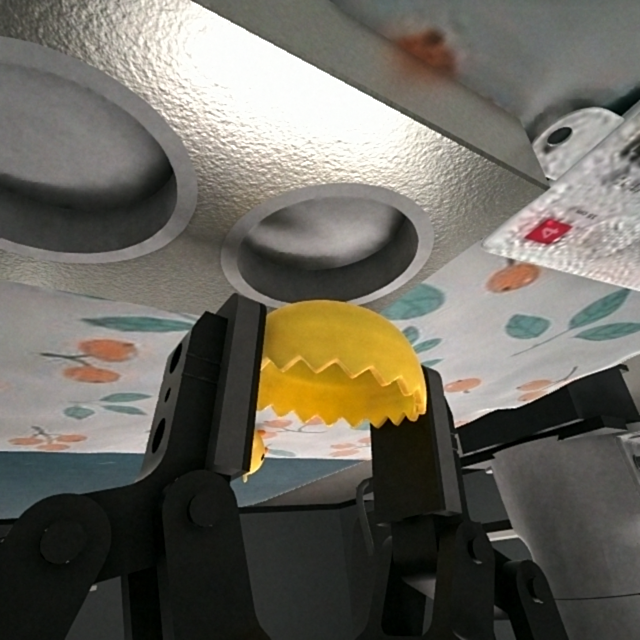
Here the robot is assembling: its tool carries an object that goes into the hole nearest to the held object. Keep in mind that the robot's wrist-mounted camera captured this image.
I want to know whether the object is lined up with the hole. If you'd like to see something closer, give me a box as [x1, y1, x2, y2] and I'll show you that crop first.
[180, 150, 520, 490]
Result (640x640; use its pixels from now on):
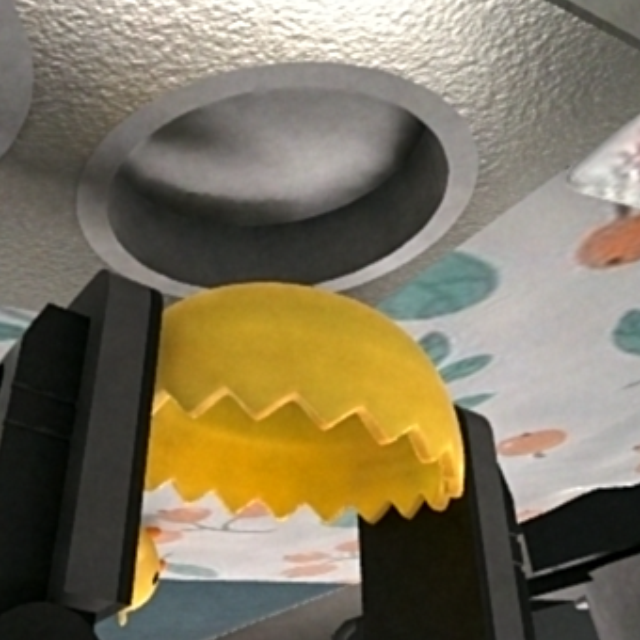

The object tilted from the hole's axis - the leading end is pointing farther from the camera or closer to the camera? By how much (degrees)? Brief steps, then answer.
If it were straight, the object would be seen about 63° from end-on
It's seen about 65° from end-on
Its tail end leans 65 - 63 = 2° farther from the camera, so its leading end points closer to the camera
Answer: 2 deg closer

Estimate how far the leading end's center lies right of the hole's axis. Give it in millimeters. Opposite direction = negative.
-0.9

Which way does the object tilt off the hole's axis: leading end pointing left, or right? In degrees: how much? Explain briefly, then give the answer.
Leading end at (288, 324)
20 mm back along its center line: (271, 467)
If it were straight, that would be at (308, 465)
The difference has a component of 36.4 px left
At about 7.96 px/mm, that's 36.4 / 7.96 = 4.6 mm
Its tail end leans asin(4.6 / 20) = 13° that way, so its leading end points right
Answer: 13 deg right

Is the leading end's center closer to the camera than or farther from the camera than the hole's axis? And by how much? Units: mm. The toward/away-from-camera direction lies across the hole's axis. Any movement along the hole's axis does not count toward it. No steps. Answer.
5.3 mm farther

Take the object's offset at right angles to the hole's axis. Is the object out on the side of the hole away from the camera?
Yes

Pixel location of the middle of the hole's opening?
(279, 206)

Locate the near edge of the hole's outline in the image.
(263, 89)

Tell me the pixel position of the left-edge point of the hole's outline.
(111, 230)

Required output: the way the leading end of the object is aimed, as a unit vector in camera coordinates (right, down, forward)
[0.12, -0.90, 0.43]

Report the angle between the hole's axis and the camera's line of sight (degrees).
55

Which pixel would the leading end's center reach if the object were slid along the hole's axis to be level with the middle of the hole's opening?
(275, 228)
